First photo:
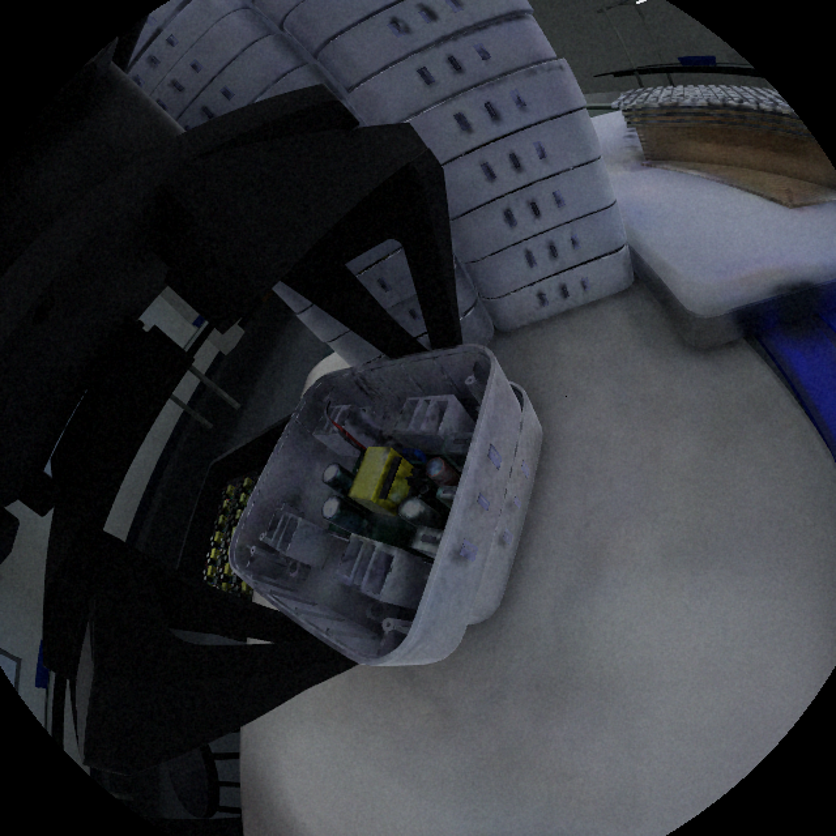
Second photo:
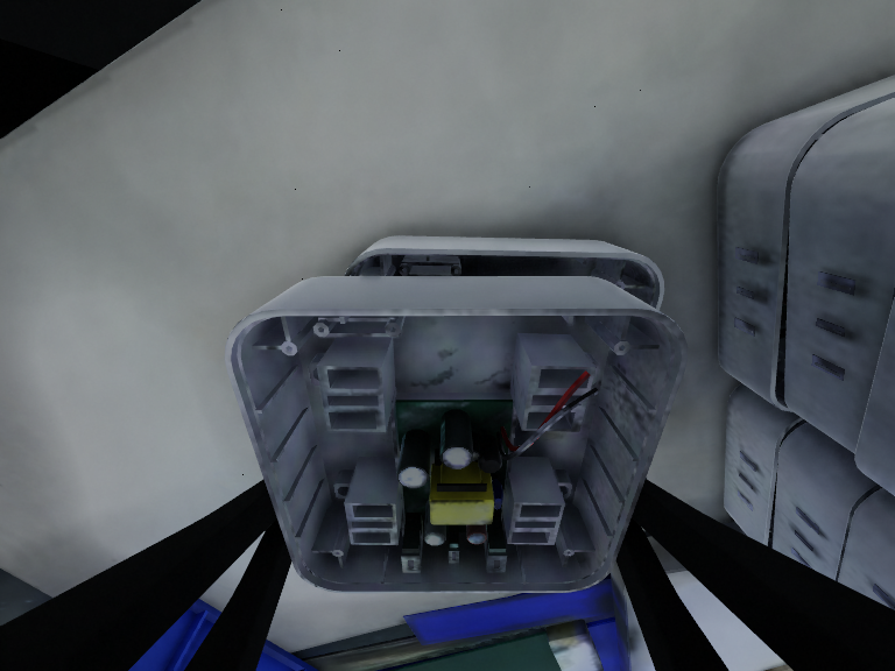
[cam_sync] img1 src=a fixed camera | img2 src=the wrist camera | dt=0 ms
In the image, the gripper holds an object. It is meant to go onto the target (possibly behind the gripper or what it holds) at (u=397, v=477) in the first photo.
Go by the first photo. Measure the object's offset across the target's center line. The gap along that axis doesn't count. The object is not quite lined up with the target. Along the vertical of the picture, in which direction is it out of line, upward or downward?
Downward
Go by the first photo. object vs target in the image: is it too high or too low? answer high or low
low
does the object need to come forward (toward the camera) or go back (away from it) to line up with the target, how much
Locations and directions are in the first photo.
back, 9 mm
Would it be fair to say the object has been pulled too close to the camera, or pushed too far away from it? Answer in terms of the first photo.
pulled
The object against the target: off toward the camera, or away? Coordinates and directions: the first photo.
toward the camera
